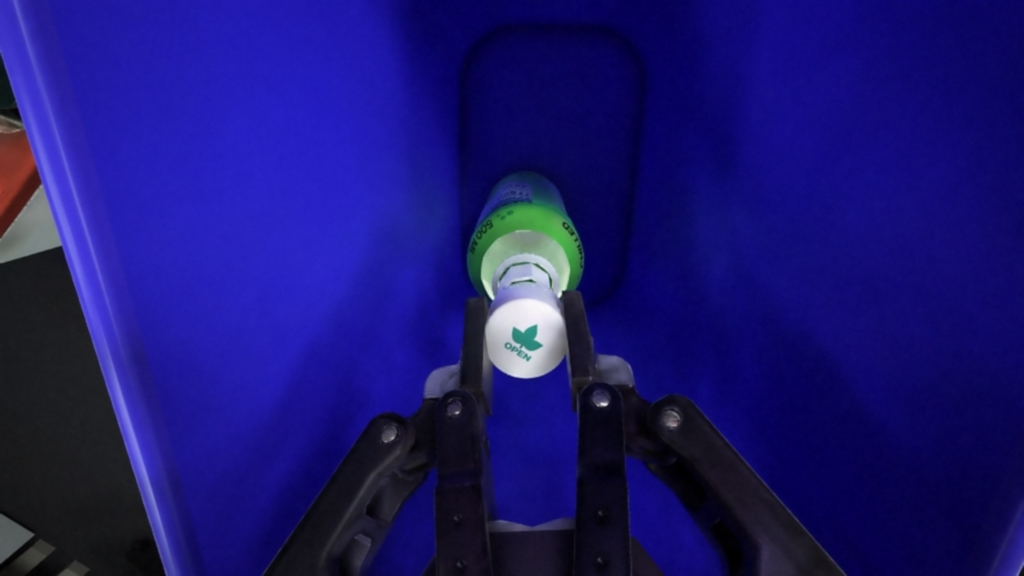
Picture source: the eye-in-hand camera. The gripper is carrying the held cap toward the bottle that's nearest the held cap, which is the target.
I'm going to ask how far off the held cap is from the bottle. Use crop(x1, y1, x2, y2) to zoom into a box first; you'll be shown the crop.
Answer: crop(470, 220, 610, 360)
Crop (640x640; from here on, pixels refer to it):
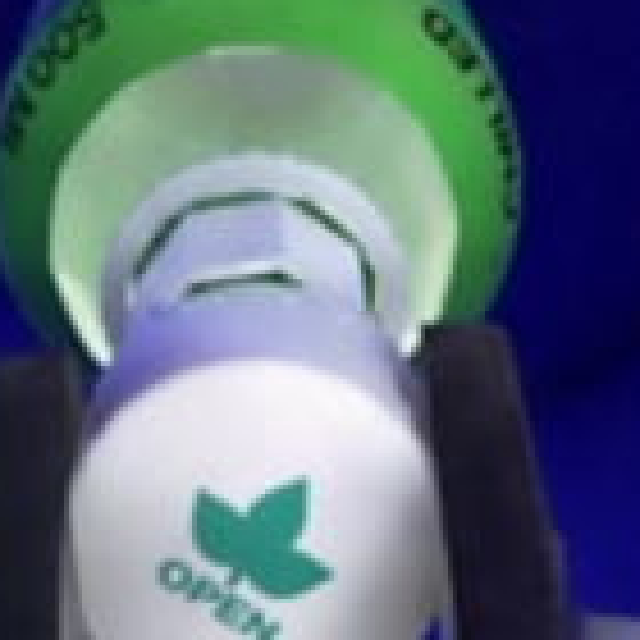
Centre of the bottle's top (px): (253, 375)
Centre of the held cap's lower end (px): (258, 451)
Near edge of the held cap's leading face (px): (257, 281)
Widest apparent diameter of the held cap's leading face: 350 px
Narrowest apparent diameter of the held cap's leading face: 329 px
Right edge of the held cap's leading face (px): (435, 451)
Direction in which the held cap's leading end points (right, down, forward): [0.05, -0.28, 0.96]
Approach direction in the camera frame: [0.03, -0.37, 0.93]
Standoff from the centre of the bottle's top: 20.2 mm
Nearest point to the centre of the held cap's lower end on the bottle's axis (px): (253, 471)
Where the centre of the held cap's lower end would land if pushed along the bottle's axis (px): (257, 357)

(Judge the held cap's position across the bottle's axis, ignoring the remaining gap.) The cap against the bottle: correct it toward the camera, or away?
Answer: away

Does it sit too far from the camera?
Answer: No.

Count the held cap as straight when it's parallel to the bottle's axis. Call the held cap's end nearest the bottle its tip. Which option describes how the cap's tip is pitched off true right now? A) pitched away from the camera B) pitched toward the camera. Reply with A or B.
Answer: A

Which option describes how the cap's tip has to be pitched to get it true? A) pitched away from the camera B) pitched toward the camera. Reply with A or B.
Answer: B
